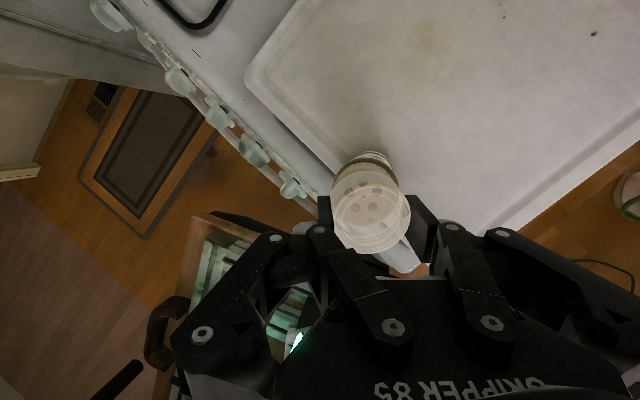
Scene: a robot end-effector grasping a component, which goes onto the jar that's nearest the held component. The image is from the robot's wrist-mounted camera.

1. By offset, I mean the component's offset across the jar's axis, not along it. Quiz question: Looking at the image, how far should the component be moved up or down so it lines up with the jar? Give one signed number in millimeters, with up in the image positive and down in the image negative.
+4 mm
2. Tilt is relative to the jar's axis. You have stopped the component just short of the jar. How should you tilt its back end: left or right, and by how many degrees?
Left, 13°
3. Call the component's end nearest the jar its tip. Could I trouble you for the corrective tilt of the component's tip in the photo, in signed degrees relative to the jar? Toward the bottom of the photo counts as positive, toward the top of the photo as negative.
+12°
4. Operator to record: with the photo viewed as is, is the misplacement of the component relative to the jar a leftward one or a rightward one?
Rightward
